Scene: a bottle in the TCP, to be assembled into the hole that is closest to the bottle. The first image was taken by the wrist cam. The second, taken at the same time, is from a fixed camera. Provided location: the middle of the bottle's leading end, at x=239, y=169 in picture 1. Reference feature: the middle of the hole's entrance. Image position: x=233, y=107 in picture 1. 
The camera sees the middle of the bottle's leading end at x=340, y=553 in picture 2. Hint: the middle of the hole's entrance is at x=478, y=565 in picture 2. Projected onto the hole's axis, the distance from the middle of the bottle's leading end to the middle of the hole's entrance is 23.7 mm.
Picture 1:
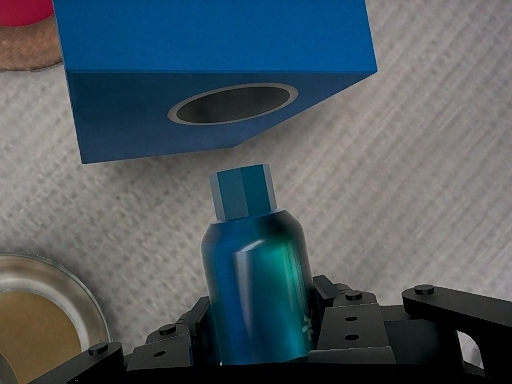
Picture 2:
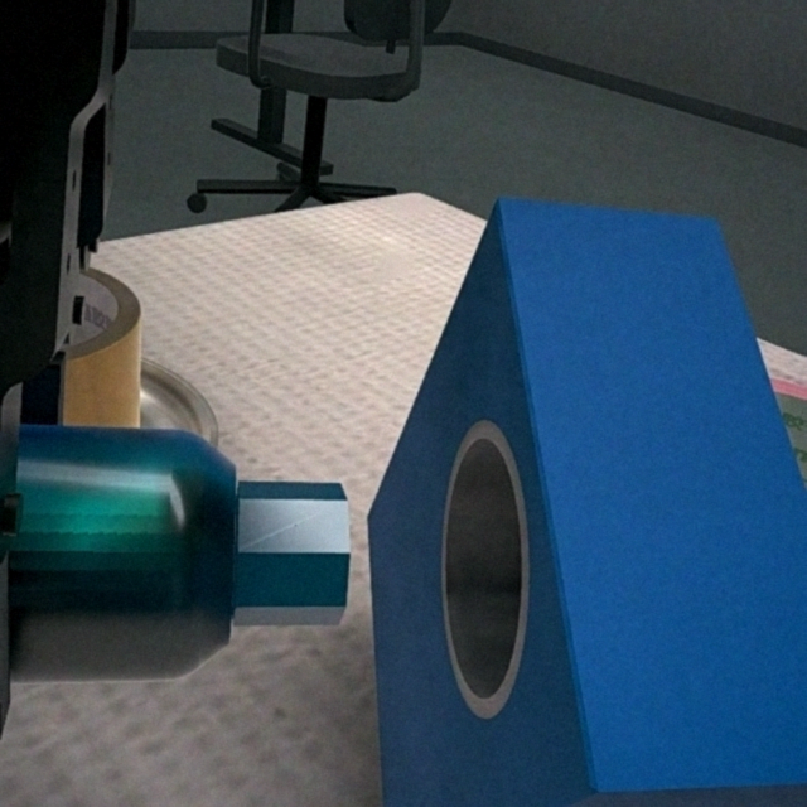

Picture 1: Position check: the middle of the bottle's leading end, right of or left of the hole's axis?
left
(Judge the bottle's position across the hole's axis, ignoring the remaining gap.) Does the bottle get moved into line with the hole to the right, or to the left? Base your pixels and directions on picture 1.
right
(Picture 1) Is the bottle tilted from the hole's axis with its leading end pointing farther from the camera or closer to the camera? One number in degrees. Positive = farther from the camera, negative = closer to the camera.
-0.5
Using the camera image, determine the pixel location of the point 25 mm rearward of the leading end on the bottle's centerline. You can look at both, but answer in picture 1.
x=251, y=234
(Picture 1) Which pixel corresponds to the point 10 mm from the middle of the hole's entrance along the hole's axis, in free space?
x=238, y=133
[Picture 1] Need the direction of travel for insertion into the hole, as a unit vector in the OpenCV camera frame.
[-0.18, -0.98, 0.00]
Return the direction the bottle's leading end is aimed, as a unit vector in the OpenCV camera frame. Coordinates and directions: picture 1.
[-0.18, -0.98, -0.01]
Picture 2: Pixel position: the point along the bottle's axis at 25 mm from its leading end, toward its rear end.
x=186, y=552
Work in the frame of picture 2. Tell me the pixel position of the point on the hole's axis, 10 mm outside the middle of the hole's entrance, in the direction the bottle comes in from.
x=421, y=564
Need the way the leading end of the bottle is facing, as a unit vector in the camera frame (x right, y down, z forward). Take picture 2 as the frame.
[0.98, 0.04, 0.21]
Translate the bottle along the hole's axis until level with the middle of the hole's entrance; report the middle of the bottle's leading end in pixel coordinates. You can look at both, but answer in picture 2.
x=475, y=554
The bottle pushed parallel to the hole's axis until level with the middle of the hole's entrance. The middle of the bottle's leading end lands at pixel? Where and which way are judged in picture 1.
x=227, y=108
